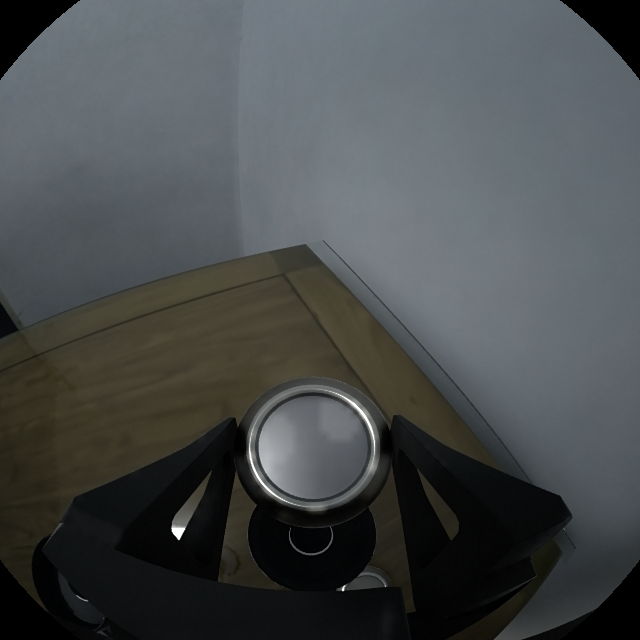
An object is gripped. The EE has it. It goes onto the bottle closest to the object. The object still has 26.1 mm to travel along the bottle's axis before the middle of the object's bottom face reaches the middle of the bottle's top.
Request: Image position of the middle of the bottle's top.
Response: (313, 534)
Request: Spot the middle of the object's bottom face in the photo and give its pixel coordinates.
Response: (313, 451)
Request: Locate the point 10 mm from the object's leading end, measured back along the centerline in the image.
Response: (313, 446)
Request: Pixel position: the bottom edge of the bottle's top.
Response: (312, 594)
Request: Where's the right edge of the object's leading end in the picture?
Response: (390, 449)
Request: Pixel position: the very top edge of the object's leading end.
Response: (314, 382)
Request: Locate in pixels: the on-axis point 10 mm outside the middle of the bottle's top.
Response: (314, 534)
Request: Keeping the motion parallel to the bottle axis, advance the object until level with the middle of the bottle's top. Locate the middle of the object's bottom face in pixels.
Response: (309, 466)
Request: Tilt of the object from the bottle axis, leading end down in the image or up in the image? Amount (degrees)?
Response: 6° up
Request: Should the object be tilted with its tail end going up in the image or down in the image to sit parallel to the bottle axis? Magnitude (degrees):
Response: 6° up
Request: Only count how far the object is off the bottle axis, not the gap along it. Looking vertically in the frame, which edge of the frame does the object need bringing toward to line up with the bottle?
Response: The bottom edge
